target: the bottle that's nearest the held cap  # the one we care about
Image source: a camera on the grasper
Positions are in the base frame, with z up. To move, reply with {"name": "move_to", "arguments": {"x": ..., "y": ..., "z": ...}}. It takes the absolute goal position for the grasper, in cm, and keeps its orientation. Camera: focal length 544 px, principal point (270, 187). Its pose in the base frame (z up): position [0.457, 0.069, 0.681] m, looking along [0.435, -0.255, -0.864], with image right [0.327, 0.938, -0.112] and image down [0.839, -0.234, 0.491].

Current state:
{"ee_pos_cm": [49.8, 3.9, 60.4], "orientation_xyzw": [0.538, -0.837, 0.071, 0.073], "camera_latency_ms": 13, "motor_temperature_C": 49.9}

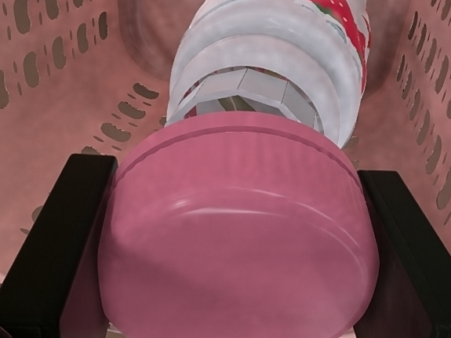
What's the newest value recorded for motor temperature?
49.9 C

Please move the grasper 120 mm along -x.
{"name": "move_to", "arguments": {"x": 37.8, "y": 3.9, "z": 60.4}}
